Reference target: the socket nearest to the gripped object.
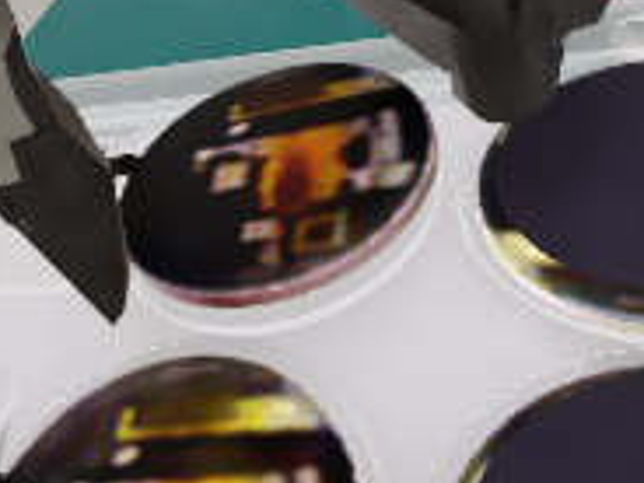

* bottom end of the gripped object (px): (274, 180)
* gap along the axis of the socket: 0.66 cm

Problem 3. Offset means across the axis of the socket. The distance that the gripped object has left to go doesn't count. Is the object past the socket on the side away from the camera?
No
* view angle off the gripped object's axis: 53°

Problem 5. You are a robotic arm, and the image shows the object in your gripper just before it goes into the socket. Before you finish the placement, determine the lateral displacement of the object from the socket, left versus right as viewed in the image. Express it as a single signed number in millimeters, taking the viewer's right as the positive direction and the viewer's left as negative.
+1.0 mm
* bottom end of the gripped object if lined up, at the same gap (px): (257, 158)
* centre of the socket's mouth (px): (271, 191)
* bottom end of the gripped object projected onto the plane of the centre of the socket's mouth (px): (289, 214)

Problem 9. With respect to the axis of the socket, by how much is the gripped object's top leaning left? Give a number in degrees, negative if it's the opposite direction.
+1
